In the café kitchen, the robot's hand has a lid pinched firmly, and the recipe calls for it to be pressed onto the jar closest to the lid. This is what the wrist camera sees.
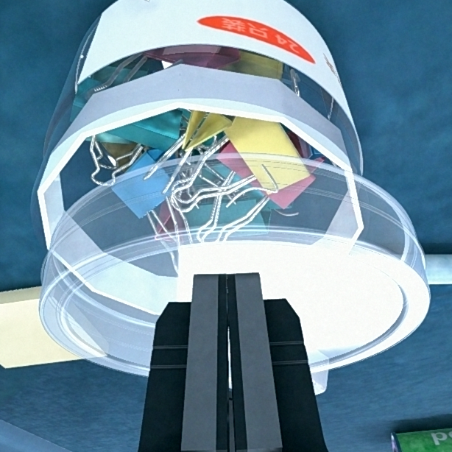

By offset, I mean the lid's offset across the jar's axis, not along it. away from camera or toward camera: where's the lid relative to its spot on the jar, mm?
away from camera, 5.6 mm
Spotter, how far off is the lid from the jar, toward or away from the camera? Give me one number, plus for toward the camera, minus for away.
-5.6 mm
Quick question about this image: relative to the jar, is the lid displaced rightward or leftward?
It's displaced rightward.
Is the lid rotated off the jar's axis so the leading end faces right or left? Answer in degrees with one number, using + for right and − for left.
0
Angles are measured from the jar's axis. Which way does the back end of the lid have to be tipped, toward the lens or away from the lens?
Toward the lens
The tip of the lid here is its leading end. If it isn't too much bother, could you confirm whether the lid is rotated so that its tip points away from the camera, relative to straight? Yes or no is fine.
No
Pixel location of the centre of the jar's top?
(203, 238)
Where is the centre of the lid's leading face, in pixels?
(233, 270)
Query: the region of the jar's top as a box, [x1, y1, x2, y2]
[37, 107, 360, 317]
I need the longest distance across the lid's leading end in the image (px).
363 px
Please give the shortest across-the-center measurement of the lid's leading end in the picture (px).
183 px
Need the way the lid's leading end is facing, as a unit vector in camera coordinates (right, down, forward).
[-0.03, -0.83, 0.55]
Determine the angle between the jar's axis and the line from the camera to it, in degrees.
50 deg
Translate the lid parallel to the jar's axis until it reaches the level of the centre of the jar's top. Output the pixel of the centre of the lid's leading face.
(233, 250)
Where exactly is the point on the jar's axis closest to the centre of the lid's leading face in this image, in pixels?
(203, 258)
